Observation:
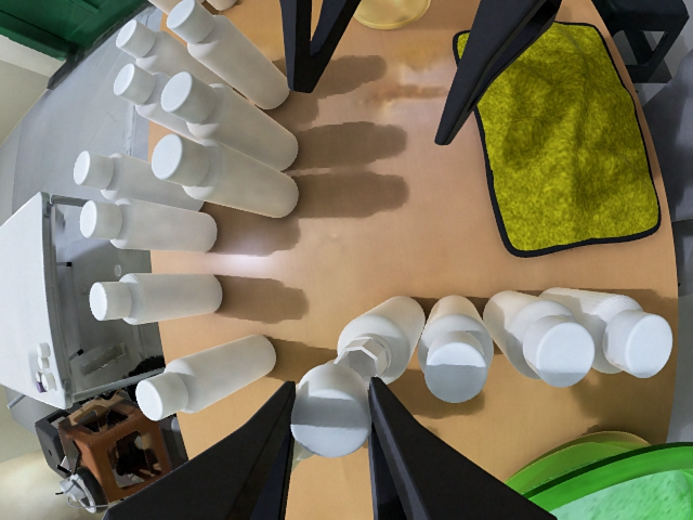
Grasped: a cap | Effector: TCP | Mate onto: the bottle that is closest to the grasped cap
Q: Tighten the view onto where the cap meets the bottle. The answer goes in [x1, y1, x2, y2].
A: [230, 310, 400, 480]
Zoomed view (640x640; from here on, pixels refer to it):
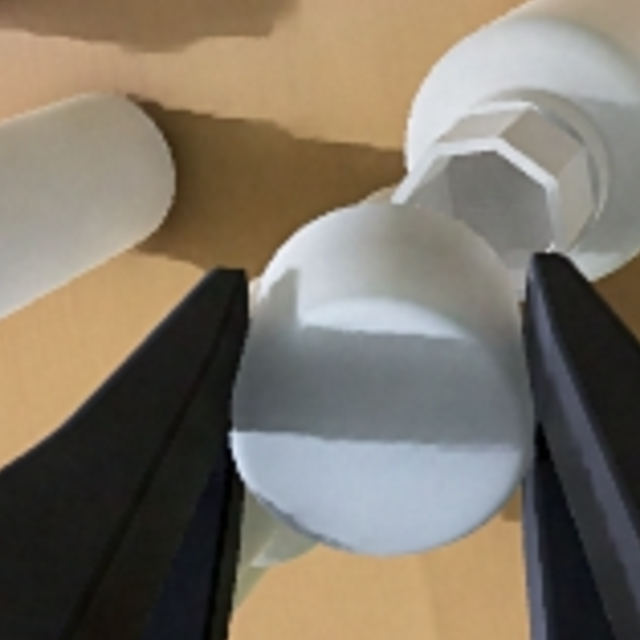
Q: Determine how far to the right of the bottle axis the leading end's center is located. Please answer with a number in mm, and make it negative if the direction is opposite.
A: -3.6
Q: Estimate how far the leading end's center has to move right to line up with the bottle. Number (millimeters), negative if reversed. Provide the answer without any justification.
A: +3.6
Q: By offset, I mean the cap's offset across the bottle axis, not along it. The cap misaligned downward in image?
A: Yes
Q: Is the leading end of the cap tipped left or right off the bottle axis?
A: Left
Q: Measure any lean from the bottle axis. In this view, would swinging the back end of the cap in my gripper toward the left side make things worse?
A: No
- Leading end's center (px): (387, 321)
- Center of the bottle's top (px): (479, 223)
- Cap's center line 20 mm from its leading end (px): (382, 423)
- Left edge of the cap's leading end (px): (256, 321)
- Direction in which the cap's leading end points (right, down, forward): [-0.01, -0.05, 1.00]
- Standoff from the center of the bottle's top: 19.4 mm
